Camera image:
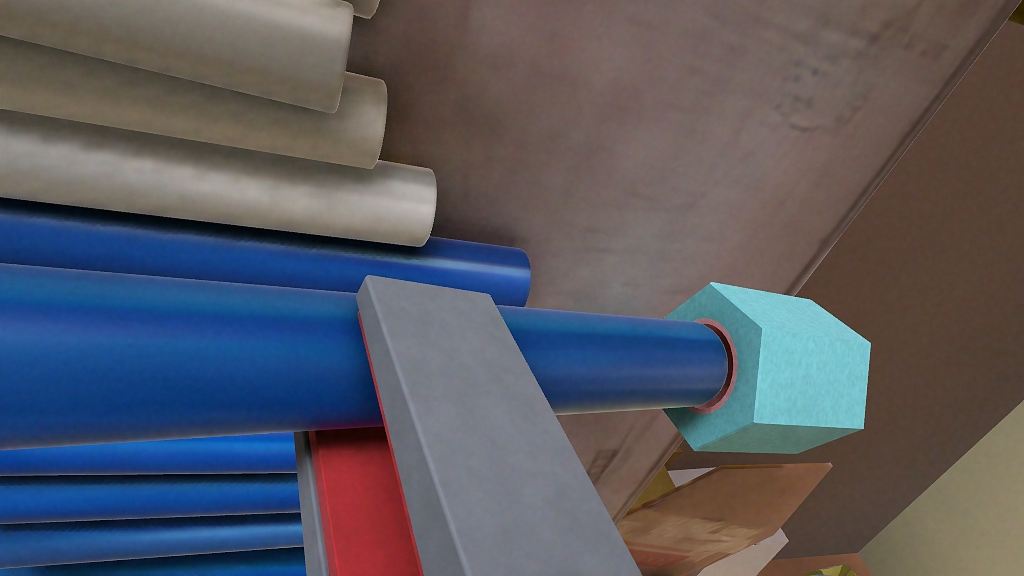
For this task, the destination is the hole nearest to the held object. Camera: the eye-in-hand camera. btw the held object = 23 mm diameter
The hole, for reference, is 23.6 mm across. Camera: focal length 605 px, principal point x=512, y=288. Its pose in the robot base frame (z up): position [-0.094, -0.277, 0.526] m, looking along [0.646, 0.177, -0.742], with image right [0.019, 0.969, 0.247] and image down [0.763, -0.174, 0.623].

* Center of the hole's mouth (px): x=701, y=365
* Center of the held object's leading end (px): x=691, y=363
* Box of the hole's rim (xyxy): [673, 323, 733, 408]
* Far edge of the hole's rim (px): x=673, y=362
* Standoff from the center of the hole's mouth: 5.1 mm
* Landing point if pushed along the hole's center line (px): x=705, y=365
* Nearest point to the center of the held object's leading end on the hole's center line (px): x=687, y=364
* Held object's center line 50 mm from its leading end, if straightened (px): x=528, y=346

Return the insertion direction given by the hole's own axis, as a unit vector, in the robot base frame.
[0.38, 0.92, 0.00]

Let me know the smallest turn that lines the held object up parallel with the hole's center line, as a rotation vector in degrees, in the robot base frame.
[12, -5, 7]

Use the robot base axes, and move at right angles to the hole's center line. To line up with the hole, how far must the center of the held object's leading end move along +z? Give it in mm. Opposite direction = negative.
-1.1

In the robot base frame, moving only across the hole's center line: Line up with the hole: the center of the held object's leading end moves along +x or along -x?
+x

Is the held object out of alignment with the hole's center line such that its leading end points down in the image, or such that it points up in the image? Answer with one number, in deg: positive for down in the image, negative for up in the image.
-3.1

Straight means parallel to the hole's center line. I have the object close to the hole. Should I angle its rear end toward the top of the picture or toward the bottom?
Top

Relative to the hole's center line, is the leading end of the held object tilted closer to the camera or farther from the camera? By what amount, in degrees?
Farther, 14.3 deg

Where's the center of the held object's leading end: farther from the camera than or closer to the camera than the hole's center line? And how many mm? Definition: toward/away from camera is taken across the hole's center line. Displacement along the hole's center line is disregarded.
Closer, 1.7 mm

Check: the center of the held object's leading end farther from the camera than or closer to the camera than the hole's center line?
Closer
